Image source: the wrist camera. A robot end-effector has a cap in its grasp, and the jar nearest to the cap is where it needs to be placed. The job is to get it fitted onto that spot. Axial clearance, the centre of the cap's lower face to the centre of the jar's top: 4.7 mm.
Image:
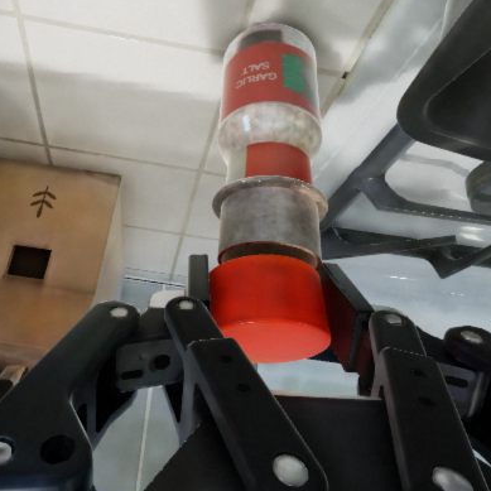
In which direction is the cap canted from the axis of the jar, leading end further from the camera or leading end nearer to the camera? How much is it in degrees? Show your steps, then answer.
If it were straight, the cap would be seen about 70° from end-on
It's seen about 64° from end-on
Its back end leans 70 - 64 = 6° nearer to the camera, so its leading end points further from the camera
Final answer: further, 6°
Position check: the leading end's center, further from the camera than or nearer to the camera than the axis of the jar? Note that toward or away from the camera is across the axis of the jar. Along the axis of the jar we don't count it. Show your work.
Leading end at (261, 282), jar at (268, 263)
Gap along the axis ≈ 4.7 mm
Pushed straight on, it lands at (261, 270)
Its miss has a component of 7.8 px further from the camera
Scale that way ≈ 1.01 px/mm
Offset = 7.8 / 1.01 = 7.7 mm
Final answer: further
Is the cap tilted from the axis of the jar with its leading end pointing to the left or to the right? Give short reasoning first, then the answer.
Leading end at (261, 282)
20 mm back along its center line: (266, 335)
If it were straight, that would be at (260, 336)
The difference has a component of 5.4 px to the right
At about 2.9 px/mm, that's 5.4 / 2.9 = 1.9 mm
Its back end leans asin(1.9 / 20) = 5° that way, so its leading end points to the left
Final answer: left
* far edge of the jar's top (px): (267, 281)
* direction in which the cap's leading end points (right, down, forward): [0.04, -0.77, 0.64]
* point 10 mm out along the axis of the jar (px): (268, 289)
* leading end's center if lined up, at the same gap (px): (268, 275)
